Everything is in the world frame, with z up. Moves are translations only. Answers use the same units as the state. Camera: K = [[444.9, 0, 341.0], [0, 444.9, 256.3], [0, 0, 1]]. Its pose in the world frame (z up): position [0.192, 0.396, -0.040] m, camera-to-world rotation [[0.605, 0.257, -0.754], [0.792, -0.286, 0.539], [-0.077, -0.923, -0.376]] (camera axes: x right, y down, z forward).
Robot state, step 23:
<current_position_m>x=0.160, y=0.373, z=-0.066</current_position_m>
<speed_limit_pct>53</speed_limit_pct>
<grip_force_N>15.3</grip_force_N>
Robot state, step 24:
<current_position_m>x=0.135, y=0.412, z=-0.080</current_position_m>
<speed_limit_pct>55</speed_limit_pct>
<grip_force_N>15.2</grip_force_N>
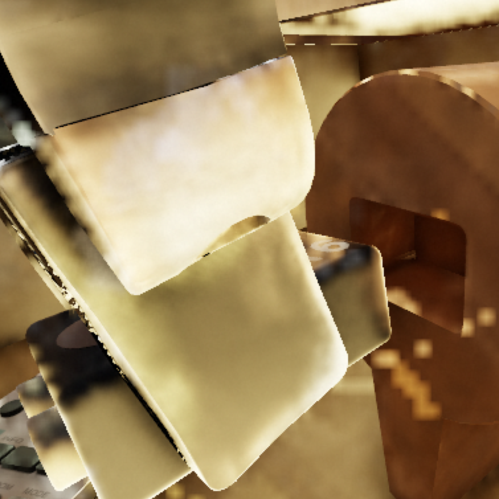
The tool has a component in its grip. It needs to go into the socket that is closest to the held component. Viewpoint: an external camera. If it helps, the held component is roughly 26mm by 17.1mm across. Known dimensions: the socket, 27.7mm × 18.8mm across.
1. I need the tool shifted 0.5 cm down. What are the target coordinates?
x=0.135, y=0.412, z=-0.085
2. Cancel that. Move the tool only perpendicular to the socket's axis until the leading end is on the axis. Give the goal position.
x=0.142, y=0.412, z=-0.077
